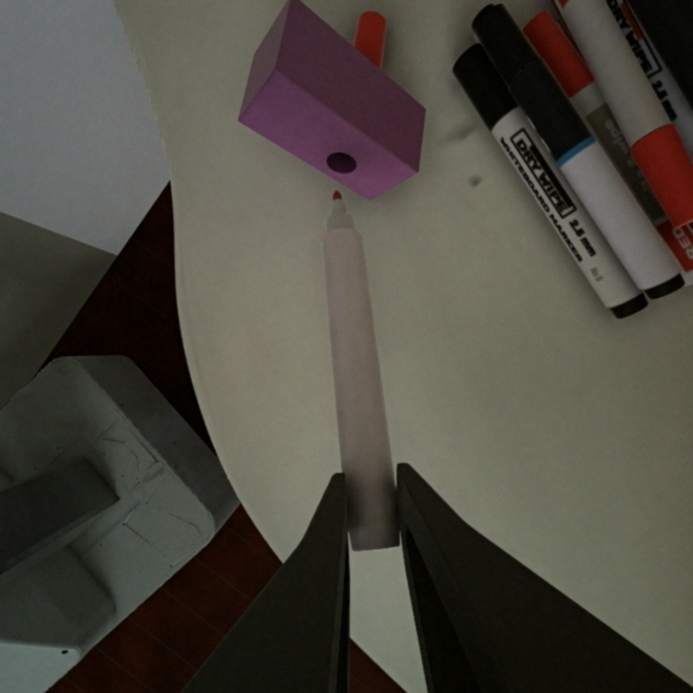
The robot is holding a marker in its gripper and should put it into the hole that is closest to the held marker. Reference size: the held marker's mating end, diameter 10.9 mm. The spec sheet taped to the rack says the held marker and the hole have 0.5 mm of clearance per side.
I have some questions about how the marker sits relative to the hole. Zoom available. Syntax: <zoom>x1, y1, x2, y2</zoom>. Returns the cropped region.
<zoom>250, 110, 430, 290</zoom>
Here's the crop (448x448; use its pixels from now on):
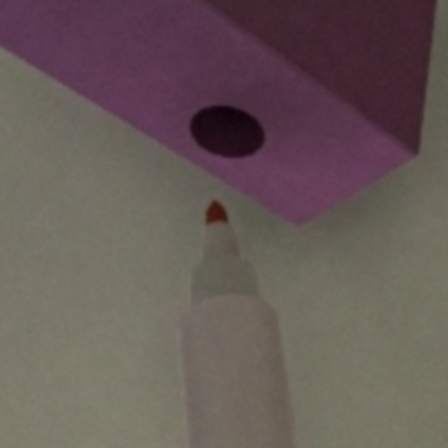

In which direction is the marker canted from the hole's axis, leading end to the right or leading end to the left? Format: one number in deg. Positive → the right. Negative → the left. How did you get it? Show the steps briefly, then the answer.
Leading end at (214, 203)
30 mm back along its center line: (232, 365)
If it were straight, that would be at (184, 382)
The difference has a component of 43.9 px to the right
At about 6.94 px/mm, that's 43.9 / 6.94 = 6.3 mm
Its tail end leans asin(6.3 / 30) = 12° that way, so its leading end points to the left
Answer: -12

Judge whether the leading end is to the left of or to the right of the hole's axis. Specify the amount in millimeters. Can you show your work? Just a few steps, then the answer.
Leading end at (214, 203), hole at (227, 132)
Gap along the axis ≈ 13.1 mm
Pushed straight in, it lands at (227, 129)
Its miss has a component of 0.6 px to the left
Scale that way ≈ 6.4 px/mm
Offset = 0.6 / 6.4 = 0.1 mm
Answer: left, 0.1 mm

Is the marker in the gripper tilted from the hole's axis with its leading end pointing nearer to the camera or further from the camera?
further

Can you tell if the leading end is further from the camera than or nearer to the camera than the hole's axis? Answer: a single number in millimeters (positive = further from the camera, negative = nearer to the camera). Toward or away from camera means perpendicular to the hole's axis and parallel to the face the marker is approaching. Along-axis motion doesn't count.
-0.7

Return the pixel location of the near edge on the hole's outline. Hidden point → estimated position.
(231, 106)

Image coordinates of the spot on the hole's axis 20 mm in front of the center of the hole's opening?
(208, 245)
